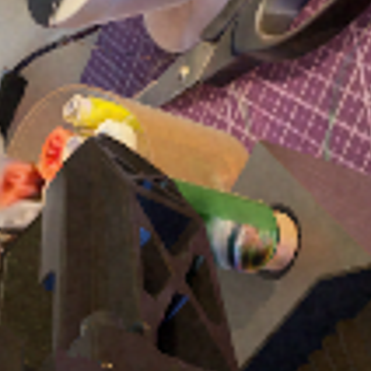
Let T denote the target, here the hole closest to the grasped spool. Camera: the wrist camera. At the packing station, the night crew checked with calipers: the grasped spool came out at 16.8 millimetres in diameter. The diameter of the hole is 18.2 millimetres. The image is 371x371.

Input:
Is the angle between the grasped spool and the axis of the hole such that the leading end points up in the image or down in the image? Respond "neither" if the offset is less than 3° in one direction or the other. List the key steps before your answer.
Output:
Leading end at x=277, y=242
20 mm back along its center line: x=211, y=226
If it were straight, that would be at x=211, y=226
The difference has a component of 0.8 px down in the image
At about 4.57 px/mm, that's 0.8 / 4.57 = 0.2 mm
Its rear end leans asin(0.2 / 20) = 1° that way, so its leading end points up in the image
Answer: neither
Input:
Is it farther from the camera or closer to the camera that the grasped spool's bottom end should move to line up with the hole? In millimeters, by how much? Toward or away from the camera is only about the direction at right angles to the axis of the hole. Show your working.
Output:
Leading end at x=277, y=242, hole at x=273, y=242
Gap along the axis ≈ 0.4 mm
Pushed straight in, it lands at x=279, y=242
Its miss has a component of 5.1 px closer to the camera
Scale that way ≈ 2.8 px/mm
Offset = 5.1 / 2.8 = 1.8 mm
Answer: farther, 1.8 mm
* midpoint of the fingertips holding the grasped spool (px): x=88, y=168
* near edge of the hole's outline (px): x=299, y=248
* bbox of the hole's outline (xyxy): [249, 204, 300, 281]
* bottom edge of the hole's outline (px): x=266, y=280
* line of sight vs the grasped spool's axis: 49°
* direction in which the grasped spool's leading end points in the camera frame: [0.81, 0.30, 0.51]
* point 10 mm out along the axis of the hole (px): x=241, y=234
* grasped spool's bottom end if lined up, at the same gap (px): x=272, y=241
